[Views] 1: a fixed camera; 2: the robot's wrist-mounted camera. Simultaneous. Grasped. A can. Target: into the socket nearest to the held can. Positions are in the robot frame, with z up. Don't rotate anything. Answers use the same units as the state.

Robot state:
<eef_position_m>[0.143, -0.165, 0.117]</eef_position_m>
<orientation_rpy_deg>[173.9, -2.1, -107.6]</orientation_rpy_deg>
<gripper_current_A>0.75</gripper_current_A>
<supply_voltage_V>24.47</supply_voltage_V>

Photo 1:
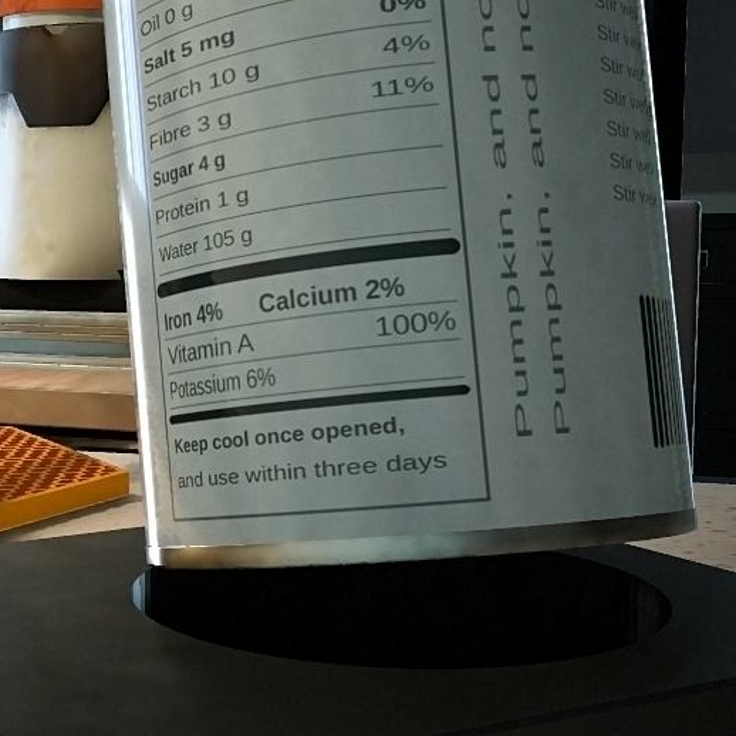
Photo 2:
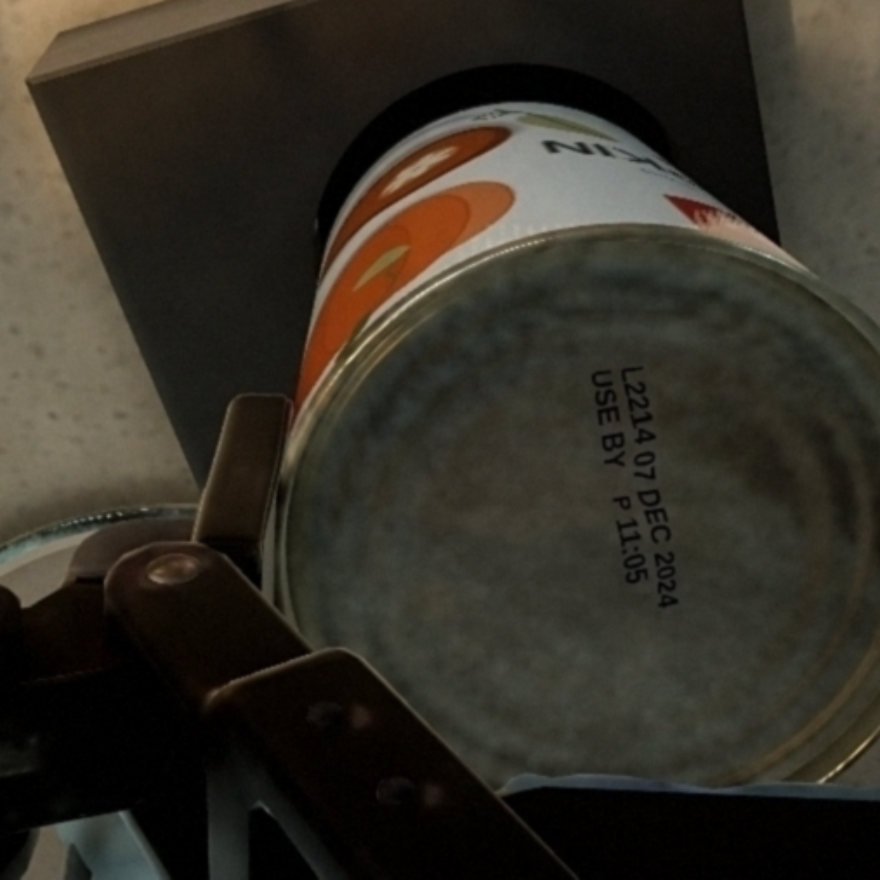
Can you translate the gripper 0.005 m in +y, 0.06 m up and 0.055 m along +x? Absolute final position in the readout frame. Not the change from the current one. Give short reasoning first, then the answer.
Now at [0.143, -0.165, 0.117]
Move by [0.055, 0.005, 0.060]
x: 0.143 + 0.055 = 0.198
y: -0.165 + 0.005 = -0.160
z: 0.117 + 0.060 = 0.177
Final answer: [0.198, -0.160, 0.177]
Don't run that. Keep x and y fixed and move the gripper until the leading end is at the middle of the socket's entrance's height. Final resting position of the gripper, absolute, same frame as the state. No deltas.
[0.143, -0.165, 0.109]
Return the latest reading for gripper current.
0.75 A
